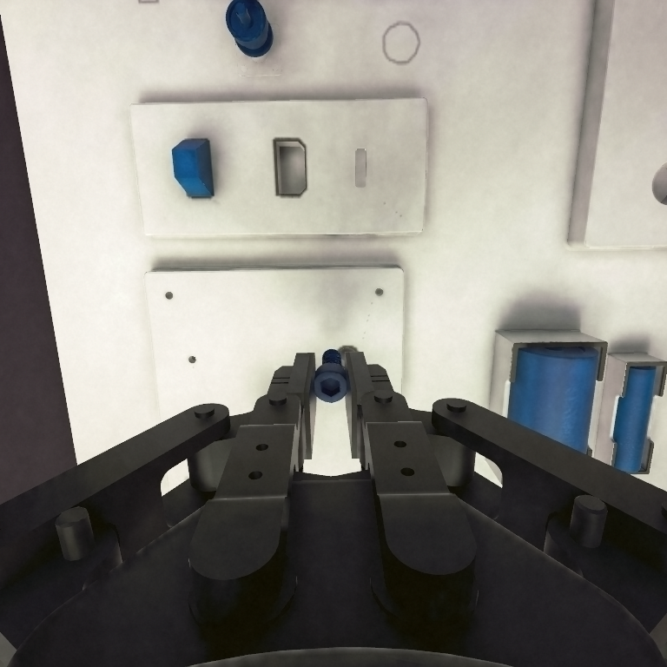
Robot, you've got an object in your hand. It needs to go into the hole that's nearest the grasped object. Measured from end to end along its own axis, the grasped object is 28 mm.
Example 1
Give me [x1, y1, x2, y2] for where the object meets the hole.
[290, 310, 390, 410]
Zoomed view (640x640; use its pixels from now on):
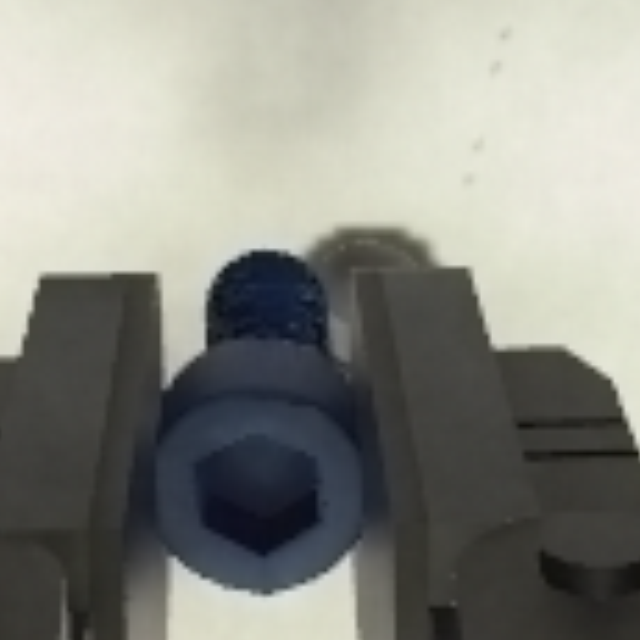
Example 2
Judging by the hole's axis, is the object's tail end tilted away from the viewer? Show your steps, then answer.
Leading end at (266, 303)
20 mm back along its center line: (261, 431)
If it were straight, that would be at (262, 404)
The difference has a component of 27.7 px away from the viewer
At about 16.41 px/mm, that's 27.7 / 16.41 = 1.7 mm
Its tail end leans asin(1.7 / 20) = 5° that way, so its leading end points toward the viewer
=> yes
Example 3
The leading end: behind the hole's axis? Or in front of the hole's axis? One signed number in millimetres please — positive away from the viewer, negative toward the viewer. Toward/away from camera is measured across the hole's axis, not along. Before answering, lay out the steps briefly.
Leading end at (266, 303), hole at (371, 308)
Gap along the axis ≈ 11.4 mm
Pushed straight in, it lands at (269, 255)
Its miss has a component of 55.0 px toward the viewer
Scale that way ≈ 13.91 px/mm
Offset = 55.0 / 13.91 = 4.0 mm
=> -4.0
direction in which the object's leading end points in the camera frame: [0.01, -0.32, 0.95]
